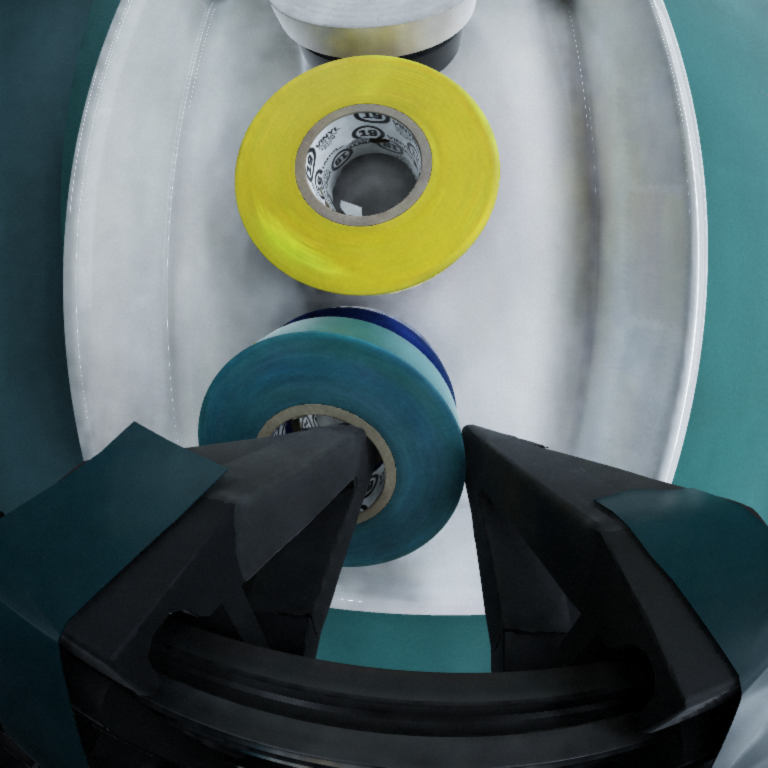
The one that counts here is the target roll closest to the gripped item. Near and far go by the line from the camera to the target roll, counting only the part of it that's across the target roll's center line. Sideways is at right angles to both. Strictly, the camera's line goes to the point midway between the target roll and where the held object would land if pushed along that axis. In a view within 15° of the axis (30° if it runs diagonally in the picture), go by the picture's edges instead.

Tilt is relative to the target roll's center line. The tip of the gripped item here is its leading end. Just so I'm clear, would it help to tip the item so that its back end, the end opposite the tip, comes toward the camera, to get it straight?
Yes
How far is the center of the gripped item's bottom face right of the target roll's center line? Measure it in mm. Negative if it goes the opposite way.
0.3
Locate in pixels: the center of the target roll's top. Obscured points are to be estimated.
[343, 421]
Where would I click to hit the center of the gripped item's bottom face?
[336, 437]
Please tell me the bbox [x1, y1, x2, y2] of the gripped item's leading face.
[227, 316, 459, 527]
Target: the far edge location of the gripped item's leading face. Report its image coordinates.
[296, 514]
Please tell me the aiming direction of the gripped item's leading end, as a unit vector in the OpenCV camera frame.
[0.09, -0.35, 0.93]
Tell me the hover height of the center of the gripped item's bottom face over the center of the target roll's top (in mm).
15.0
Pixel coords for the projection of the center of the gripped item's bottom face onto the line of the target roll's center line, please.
[335, 437]
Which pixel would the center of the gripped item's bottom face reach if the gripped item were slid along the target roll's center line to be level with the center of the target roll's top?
[344, 421]
